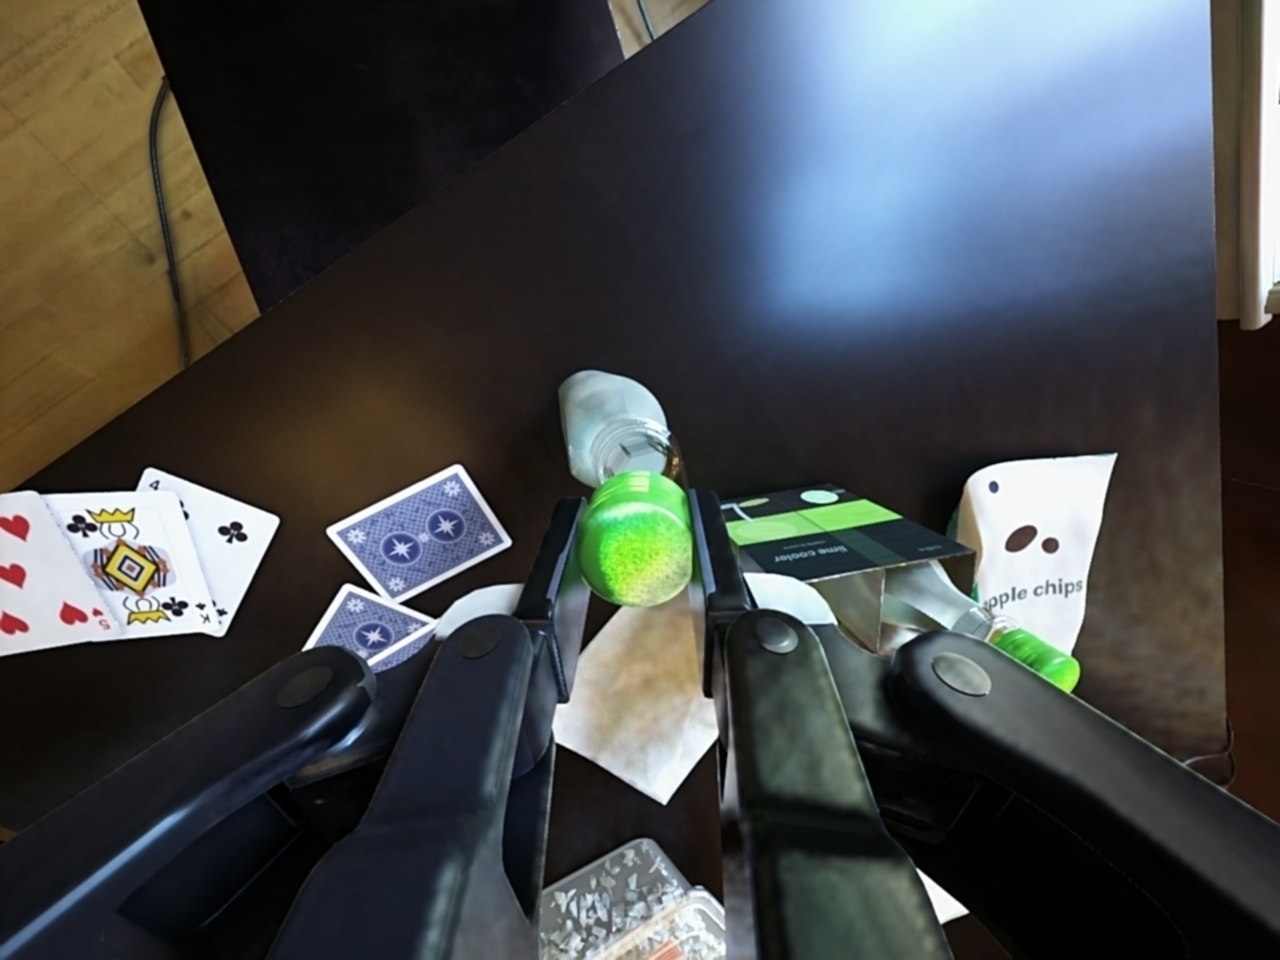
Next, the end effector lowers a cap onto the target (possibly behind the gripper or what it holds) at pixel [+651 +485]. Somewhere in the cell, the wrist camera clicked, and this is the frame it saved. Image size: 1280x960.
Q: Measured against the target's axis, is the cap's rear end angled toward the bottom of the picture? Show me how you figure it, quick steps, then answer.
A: Leading end at (639, 519)
10 mm back along its center line: (637, 540)
If it were straight, that would be at (648, 537)
The difference has a component of 2.8 px toward the bottom of the picture
At about 4.15 px/mm, that's 2.8 / 4.15 = 0.7 mm
Its rear end leans asin(0.7 / 10) = 4° that way, so its leading end points toward the top of the picture
=> Yes
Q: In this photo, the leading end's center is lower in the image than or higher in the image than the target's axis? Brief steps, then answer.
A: Leading end at (639, 519), target at (651, 485)
Gap along the axis ≈ 6.3 mm
Pushed straight on, it lands at (634, 510)
Its miss has a component of 24.4 px toward the bottom of the picture
Scale that way ≈ 3.66 px/mm
Offset = 24.4 / 3.66 = 6.7 mm
=> Lower
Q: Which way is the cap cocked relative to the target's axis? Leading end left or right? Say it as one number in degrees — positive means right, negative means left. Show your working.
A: Leading end at (639, 519)
10 mm back along its center line: (637, 540)
If it were straight, that would be at (648, 537)
The difference has a component of 11.3 px left
At about 4.46 px/mm, that's 11.3 / 4.46 = 2.5 mm
Its rear end leans asin(2.5 / 10) = 14° that way, so its leading end points right
=> 14
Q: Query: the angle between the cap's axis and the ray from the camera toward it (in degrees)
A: 27
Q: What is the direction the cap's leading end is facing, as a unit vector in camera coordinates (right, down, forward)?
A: [0.05, -0.36, 0.93]
